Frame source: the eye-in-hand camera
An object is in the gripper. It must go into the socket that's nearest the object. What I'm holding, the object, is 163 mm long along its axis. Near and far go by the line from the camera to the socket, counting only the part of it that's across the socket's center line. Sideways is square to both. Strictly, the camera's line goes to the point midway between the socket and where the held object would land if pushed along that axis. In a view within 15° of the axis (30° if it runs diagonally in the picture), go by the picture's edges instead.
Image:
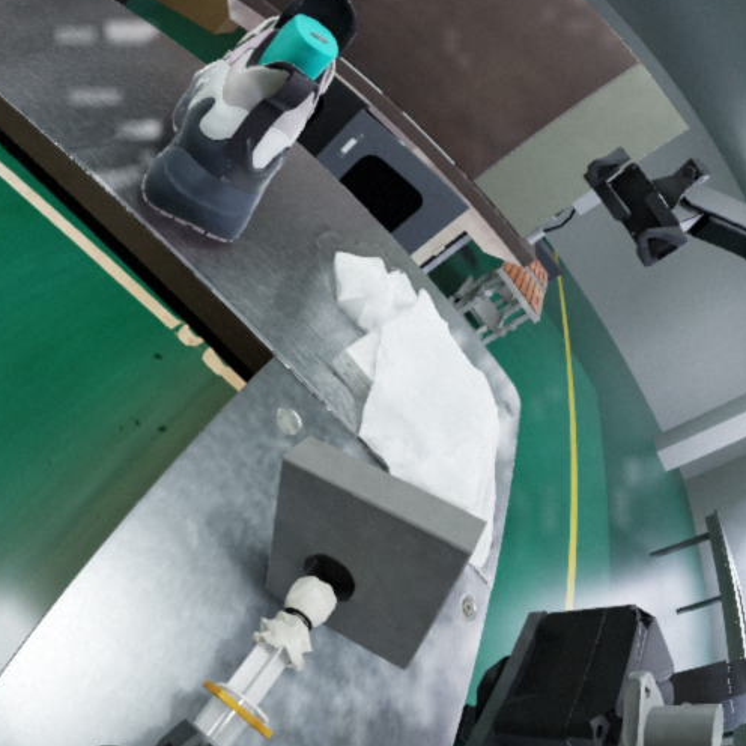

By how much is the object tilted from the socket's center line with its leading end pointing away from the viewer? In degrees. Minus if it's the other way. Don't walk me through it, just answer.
-8
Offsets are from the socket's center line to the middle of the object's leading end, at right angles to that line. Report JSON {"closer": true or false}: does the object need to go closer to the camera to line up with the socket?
{"closer": true}
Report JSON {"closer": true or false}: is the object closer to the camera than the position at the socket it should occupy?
{"closer": false}
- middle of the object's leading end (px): (322, 586)
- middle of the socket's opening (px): (328, 578)
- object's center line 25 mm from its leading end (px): (290, 631)
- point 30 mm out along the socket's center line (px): (289, 626)
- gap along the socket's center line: 3.0 mm
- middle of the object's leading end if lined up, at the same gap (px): (325, 582)
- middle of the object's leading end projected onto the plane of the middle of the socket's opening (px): (326, 581)
